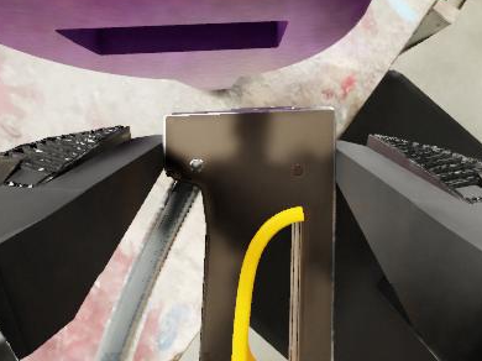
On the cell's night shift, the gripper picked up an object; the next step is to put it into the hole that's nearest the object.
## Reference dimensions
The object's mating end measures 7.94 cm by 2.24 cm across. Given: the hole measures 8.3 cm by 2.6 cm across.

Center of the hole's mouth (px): [181, 40]

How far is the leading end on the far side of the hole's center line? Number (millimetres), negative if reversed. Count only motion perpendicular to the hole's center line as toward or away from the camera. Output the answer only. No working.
18
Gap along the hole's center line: 27 mm

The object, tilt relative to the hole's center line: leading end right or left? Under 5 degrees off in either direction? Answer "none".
none
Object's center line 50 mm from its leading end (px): [253, 212]
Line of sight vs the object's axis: 83 degrees
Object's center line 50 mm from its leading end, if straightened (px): [255, 211]

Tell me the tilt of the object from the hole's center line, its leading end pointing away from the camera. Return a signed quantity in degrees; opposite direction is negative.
1

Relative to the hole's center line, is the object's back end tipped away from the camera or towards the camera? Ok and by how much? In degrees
Towards, 1 degree

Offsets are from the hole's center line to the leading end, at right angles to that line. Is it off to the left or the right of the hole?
right

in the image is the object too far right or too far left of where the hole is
too far right
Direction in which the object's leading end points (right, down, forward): [-0.04, -1.00, 0.07]
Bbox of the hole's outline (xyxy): [50, 20, 289, 55]
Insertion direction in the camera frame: [-0.06, -1.00, 0.04]

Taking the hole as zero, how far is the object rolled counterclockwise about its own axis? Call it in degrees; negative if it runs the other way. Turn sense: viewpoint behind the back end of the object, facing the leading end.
1
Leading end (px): [249, 109]
